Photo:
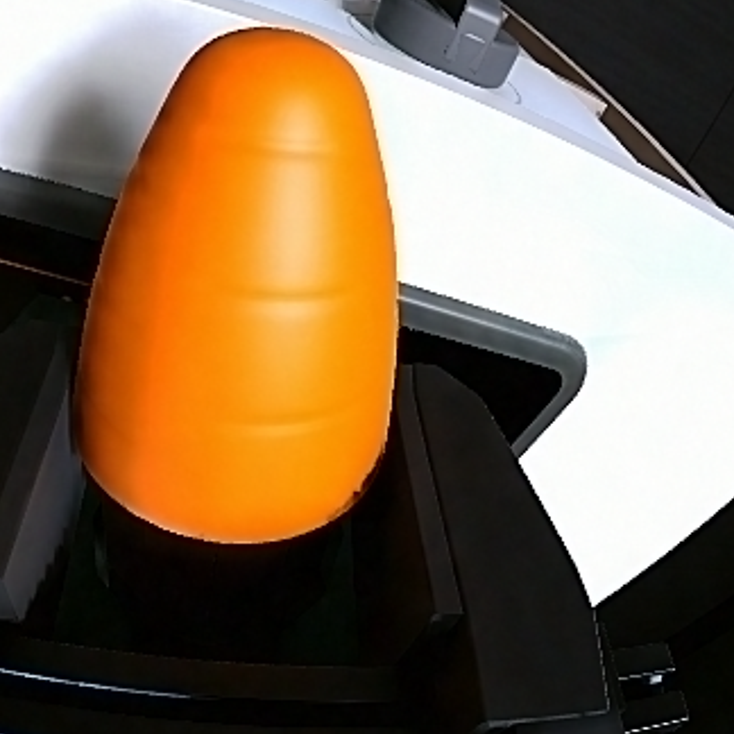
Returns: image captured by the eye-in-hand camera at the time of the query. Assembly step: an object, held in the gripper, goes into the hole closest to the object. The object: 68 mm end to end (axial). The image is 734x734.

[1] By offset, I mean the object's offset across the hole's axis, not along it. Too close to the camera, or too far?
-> Too close.
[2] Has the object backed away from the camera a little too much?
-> No
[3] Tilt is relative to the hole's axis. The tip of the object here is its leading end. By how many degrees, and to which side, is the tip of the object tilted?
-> 4° to the left
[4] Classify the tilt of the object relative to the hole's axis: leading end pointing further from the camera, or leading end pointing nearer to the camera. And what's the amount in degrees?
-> nearer, 7°
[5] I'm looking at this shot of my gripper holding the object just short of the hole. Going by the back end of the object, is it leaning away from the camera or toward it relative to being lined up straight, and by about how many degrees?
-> Away from the camera, 7°
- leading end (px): x=214, y=530
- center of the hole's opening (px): x=217, y=528
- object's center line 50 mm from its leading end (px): x=258, y=206
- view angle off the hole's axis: 31°
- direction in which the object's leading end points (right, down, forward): [-0.10, 0.84, 0.53]
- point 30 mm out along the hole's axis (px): x=220, y=395
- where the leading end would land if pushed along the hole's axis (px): x=214, y=542
